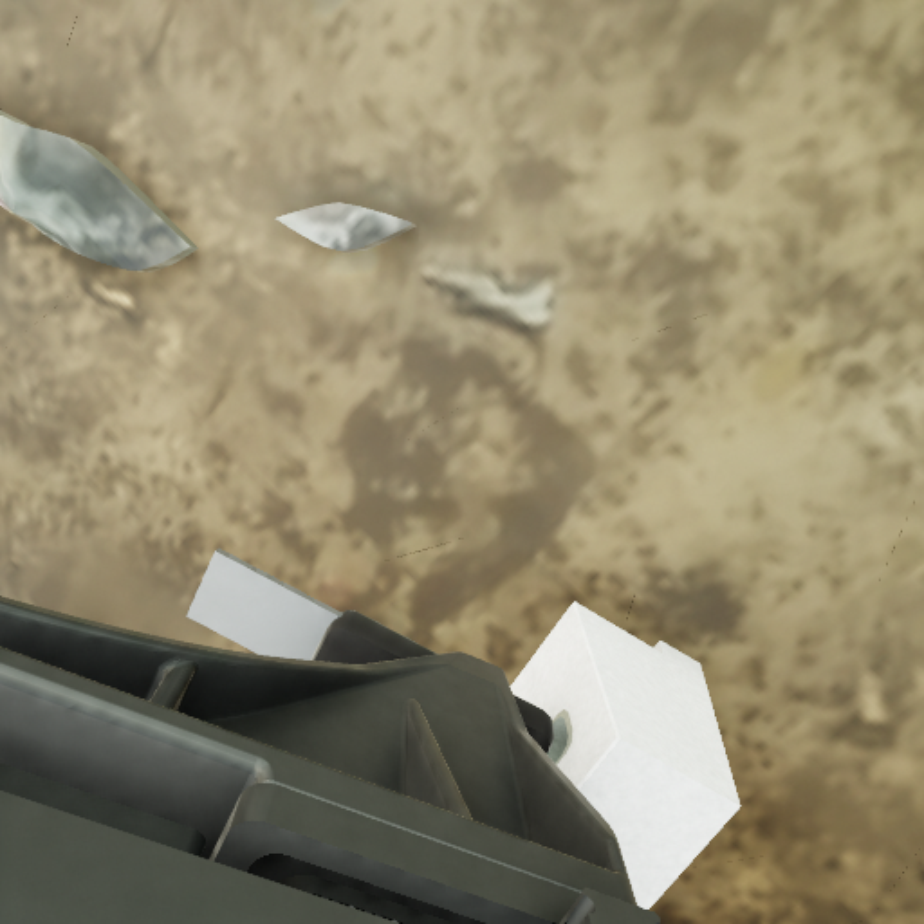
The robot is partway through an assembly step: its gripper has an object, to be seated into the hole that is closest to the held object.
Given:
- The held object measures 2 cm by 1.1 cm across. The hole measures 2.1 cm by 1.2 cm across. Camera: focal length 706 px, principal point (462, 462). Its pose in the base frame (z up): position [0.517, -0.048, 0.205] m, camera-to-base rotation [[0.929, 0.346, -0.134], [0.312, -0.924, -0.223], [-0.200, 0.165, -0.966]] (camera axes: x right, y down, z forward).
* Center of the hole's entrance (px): (540, 759)
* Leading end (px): (539, 760)
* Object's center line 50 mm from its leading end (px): (343, 656)
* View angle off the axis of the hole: 65°
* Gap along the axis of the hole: 1.8 mm
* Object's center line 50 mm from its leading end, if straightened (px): (346, 655)
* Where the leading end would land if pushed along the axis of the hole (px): (545, 763)
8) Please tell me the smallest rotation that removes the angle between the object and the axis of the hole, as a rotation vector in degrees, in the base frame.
[1, 8, -6]
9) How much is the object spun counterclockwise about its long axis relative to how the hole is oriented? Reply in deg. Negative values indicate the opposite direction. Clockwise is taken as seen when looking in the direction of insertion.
-1
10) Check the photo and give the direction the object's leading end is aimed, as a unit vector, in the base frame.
[0.98, -0.15, -0.10]
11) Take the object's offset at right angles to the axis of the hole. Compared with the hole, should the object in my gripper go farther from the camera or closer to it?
It should go farther from the camera.
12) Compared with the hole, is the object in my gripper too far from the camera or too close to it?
It's too close to the camera.
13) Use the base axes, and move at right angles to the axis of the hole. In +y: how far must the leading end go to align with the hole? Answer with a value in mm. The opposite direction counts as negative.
-1.3
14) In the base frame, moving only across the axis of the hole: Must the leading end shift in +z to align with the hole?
No
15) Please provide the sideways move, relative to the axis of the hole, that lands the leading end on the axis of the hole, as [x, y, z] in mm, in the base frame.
[-1.0, -1.3, -2.8]
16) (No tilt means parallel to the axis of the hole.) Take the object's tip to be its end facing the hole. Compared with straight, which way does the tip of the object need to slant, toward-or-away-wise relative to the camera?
Away from the camera
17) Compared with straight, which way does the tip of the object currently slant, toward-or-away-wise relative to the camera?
Toward the camera
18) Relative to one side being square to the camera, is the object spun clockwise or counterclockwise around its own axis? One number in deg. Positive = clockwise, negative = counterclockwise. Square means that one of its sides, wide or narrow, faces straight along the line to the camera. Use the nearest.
32
